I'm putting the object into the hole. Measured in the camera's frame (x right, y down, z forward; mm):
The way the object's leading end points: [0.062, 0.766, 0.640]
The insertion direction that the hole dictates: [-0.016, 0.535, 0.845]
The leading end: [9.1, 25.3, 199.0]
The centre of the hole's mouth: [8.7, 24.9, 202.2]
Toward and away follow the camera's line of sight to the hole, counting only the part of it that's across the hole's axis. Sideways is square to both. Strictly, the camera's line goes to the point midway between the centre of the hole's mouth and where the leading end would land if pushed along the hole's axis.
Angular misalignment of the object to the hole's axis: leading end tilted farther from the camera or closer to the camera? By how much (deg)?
closer, 17°
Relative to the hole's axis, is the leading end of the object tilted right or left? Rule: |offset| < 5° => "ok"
right
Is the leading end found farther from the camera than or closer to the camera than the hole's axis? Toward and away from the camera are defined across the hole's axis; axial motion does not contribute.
closer
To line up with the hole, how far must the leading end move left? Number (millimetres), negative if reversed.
1
